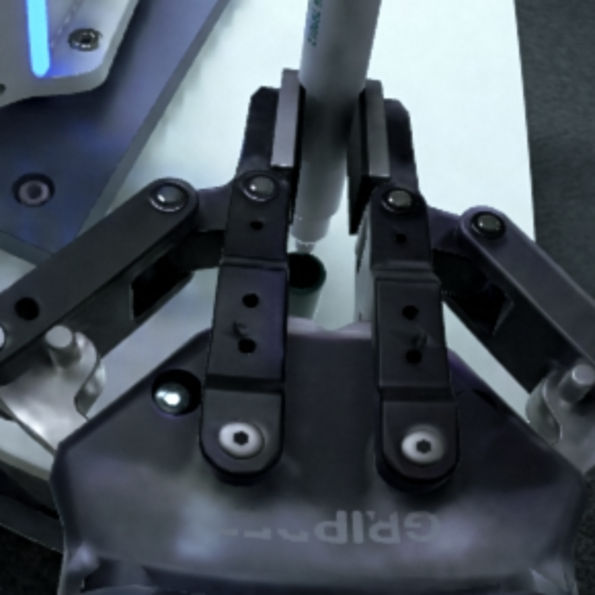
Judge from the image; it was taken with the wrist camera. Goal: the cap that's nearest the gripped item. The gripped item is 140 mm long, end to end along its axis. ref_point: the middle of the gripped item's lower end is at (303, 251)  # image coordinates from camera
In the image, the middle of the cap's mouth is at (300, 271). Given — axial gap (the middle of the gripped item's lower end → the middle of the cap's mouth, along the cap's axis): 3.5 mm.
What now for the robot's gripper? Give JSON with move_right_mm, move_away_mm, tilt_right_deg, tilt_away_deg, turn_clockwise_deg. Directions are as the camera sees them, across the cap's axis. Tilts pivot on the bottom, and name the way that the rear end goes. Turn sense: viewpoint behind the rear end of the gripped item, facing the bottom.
{"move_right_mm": 0.2, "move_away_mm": -6.1, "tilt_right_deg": 1, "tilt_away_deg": 0, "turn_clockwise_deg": 0}
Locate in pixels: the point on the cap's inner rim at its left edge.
(279, 267)
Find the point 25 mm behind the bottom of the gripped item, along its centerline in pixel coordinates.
(310, 208)
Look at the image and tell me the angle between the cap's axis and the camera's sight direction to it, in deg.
32
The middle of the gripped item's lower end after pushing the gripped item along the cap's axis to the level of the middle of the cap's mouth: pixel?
(302, 256)
